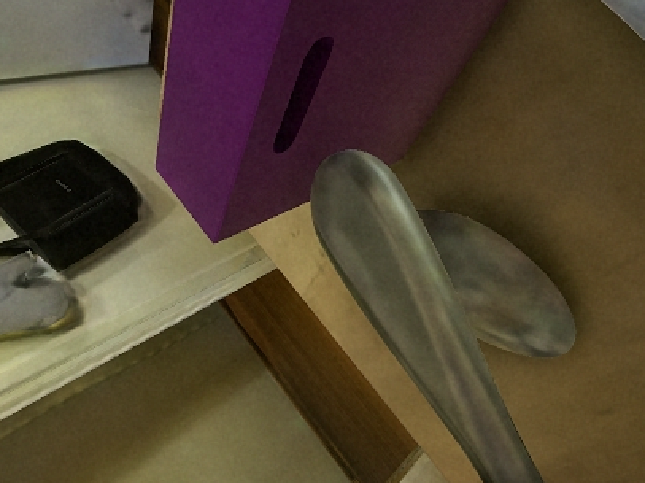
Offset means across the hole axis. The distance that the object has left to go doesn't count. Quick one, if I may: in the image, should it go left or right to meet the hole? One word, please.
right
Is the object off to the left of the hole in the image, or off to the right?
It's off to the left.
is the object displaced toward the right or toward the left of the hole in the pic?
toward the left
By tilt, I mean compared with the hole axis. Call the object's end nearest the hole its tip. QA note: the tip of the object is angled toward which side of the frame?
Right
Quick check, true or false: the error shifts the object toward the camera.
False
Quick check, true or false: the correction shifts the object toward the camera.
True
